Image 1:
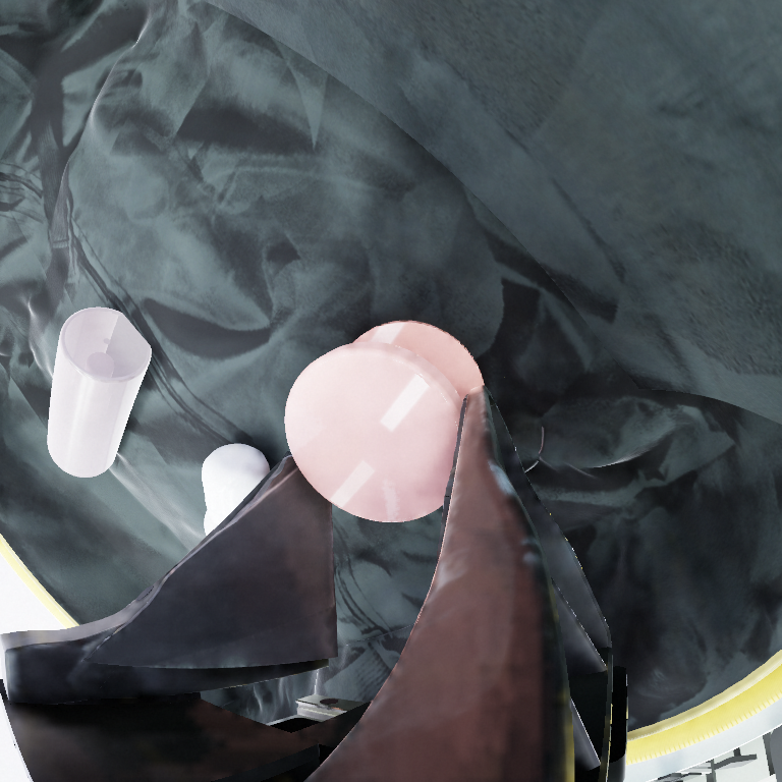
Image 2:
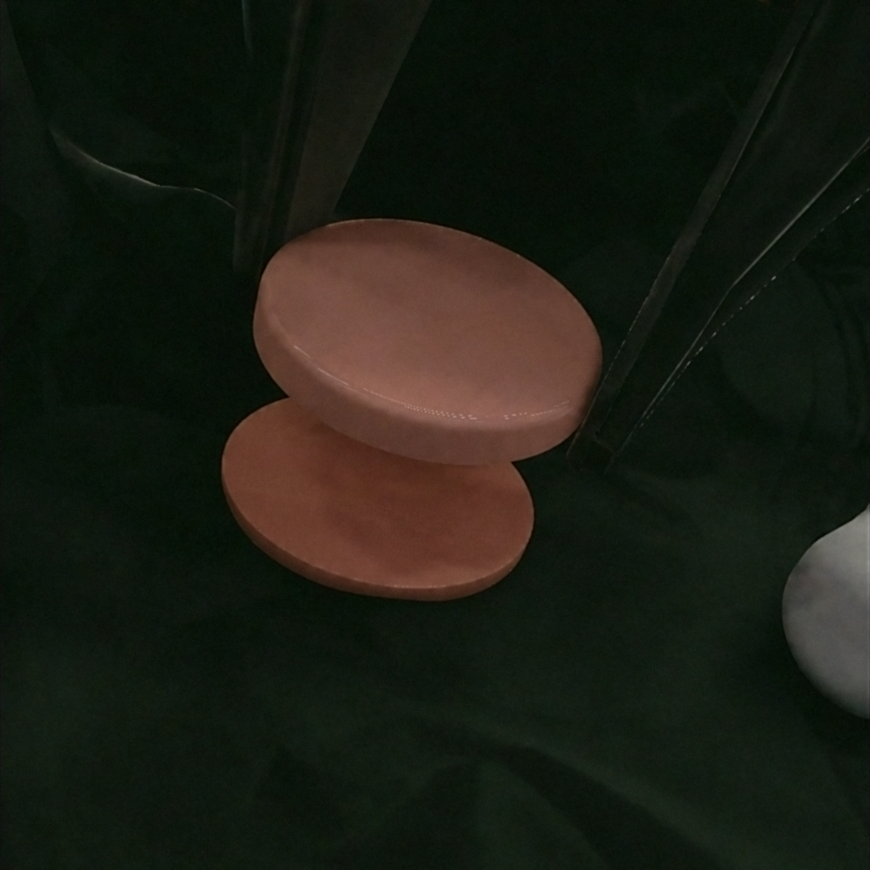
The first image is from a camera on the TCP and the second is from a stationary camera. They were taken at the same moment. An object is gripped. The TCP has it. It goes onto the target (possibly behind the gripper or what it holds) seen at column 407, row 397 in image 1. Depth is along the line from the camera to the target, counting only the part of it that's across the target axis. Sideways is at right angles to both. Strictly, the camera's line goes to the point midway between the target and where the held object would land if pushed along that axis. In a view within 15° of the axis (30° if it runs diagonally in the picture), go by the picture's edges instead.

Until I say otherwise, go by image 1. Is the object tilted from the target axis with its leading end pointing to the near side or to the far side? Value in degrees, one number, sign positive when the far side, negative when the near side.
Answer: +1
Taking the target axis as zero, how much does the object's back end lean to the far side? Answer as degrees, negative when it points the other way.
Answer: -1
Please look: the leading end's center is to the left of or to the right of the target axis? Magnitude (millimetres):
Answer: 3 mm left
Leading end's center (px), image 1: (377, 433)
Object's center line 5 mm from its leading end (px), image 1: (371, 440)
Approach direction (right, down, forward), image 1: [0.25, -0.39, 0.89]
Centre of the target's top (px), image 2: (381, 480)
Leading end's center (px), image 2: (424, 350)
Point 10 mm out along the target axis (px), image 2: (392, 435)
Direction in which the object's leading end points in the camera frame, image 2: [-0.23, 0.76, 0.61]
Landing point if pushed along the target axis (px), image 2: (387, 491)
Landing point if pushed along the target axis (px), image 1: (399, 394)
